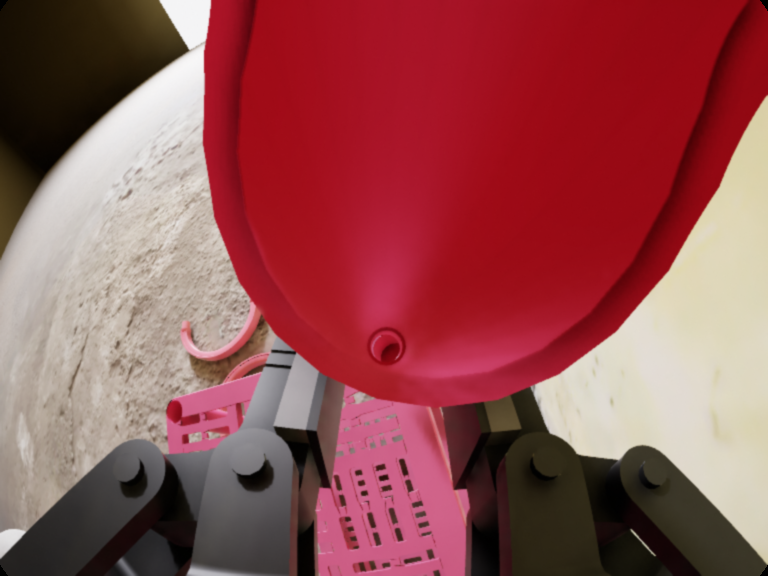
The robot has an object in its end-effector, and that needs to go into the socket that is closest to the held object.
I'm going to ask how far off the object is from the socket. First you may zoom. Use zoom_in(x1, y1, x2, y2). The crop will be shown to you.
zoom_in(330, 280, 450, 400)
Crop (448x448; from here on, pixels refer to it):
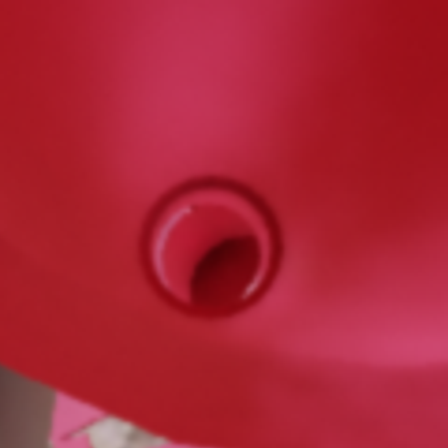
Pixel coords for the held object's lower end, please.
(208, 255)
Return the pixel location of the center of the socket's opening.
(218, 255)
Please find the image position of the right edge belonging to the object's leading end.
(260, 252)
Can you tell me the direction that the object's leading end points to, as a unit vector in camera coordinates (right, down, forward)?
[-0.01, 0.23, 0.97]
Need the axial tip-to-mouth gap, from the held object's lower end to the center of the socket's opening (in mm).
13.2
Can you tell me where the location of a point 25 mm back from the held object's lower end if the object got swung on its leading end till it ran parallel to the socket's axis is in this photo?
(171, 208)
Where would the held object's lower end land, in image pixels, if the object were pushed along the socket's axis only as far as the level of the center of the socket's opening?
(224, 276)
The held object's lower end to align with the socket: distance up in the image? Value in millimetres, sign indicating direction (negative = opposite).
+4.0
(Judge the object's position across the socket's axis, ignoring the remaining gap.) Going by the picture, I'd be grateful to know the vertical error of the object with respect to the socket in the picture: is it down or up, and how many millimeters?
Down, 4.0 mm
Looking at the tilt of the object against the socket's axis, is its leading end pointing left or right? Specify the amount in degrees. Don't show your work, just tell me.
13° left
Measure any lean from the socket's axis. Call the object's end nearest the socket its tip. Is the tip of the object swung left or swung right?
It's swung left.
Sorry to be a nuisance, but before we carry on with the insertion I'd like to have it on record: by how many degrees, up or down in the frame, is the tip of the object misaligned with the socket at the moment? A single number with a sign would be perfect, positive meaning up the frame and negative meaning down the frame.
+14°
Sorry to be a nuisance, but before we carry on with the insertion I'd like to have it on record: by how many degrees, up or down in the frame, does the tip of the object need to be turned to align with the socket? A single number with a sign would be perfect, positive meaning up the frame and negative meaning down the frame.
-14°
